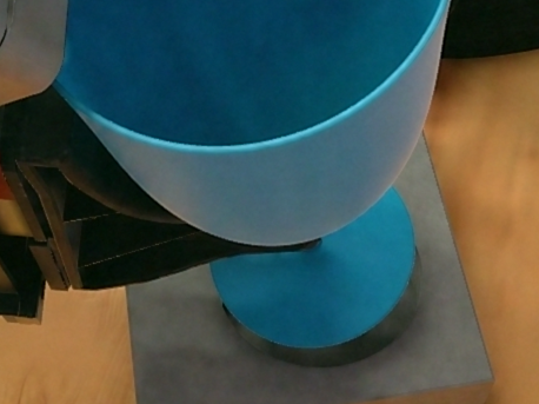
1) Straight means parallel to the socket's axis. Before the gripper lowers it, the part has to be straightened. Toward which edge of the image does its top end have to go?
Right
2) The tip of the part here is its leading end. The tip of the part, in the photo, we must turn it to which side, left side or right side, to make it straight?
left
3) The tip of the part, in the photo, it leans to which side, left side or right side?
right
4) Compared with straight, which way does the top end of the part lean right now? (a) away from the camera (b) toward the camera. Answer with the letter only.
b
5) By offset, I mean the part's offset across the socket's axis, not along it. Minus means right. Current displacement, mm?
3.4 mm
